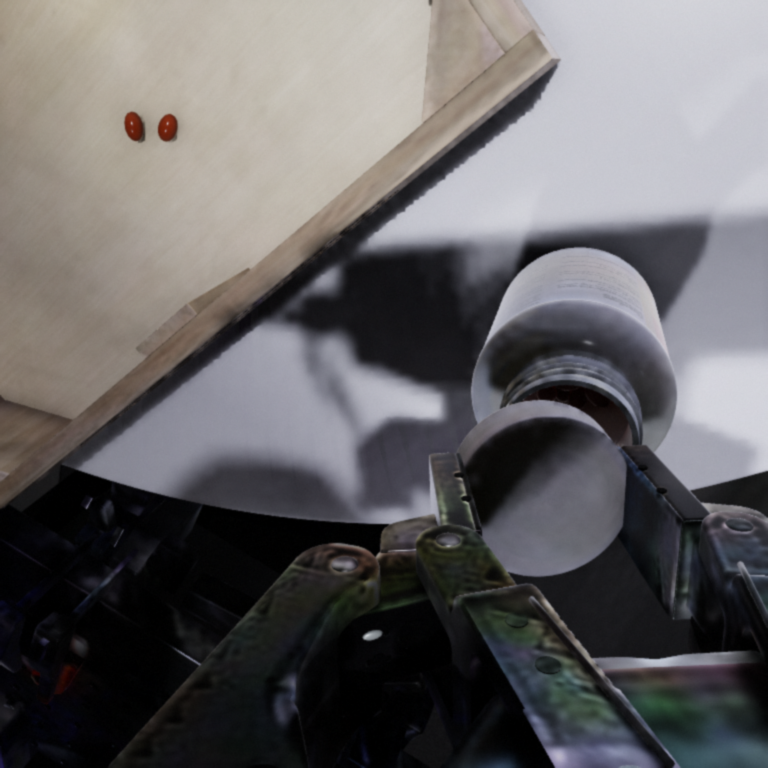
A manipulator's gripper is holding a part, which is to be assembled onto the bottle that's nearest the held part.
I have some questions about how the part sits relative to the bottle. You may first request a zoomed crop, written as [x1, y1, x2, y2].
[370, 250, 680, 560]
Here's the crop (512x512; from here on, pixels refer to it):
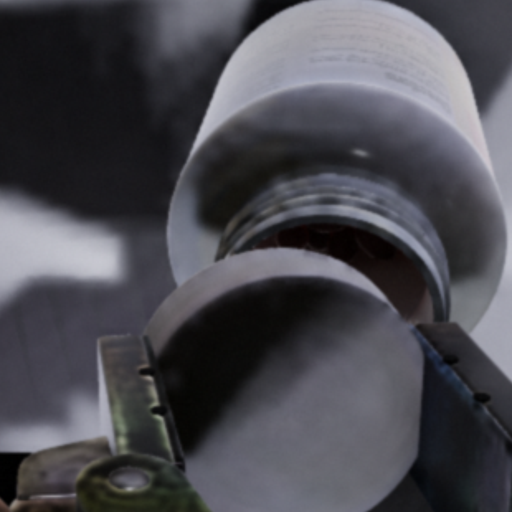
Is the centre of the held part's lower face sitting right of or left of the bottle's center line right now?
Left
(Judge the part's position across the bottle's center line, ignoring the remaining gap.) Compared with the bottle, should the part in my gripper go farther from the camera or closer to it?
It should go closer to the camera.
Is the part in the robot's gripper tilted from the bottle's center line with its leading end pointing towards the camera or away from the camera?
Away
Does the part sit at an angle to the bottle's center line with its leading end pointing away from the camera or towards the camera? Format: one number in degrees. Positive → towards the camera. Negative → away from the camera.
-8
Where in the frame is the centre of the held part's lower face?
[270, 379]
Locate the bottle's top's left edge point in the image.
[209, 303]
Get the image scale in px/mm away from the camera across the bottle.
5.8
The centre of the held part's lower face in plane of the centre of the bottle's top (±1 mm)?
No
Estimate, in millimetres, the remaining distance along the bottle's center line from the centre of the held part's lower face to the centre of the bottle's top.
13.3 mm
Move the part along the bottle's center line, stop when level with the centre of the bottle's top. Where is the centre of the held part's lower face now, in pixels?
[276, 334]
